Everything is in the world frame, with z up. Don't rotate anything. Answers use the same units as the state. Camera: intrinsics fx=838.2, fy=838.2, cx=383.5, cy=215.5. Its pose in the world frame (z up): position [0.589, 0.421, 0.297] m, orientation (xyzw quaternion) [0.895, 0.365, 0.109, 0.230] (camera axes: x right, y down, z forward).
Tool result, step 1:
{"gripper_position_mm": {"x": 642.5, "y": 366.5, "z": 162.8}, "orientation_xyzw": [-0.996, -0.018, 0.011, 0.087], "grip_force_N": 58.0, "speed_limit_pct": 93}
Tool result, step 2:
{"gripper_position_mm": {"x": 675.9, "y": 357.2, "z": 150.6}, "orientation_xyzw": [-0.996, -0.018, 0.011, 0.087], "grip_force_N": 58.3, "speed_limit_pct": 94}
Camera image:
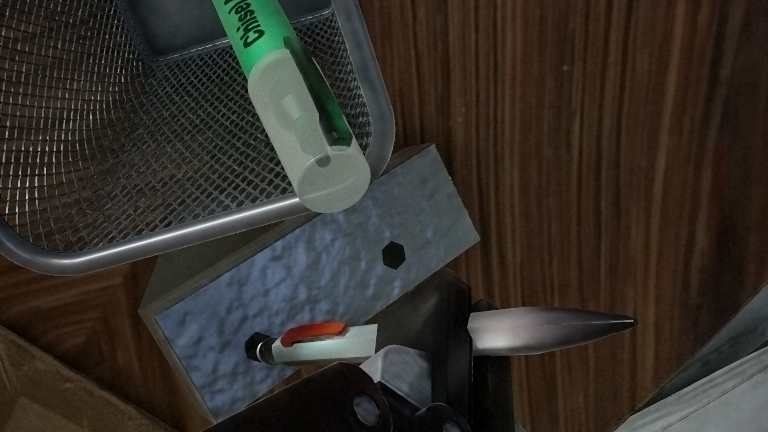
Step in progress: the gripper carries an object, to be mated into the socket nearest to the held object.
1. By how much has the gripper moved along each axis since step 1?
{"x": 33.4, "y": -9.3, "z": -12.2}
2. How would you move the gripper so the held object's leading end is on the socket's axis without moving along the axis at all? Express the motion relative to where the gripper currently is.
{"x": 1.3, "y": 0.8, "z": -0.7}
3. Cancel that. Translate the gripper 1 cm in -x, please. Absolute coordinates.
{"x": 665.9, "y": 357.2, "z": 150.6}
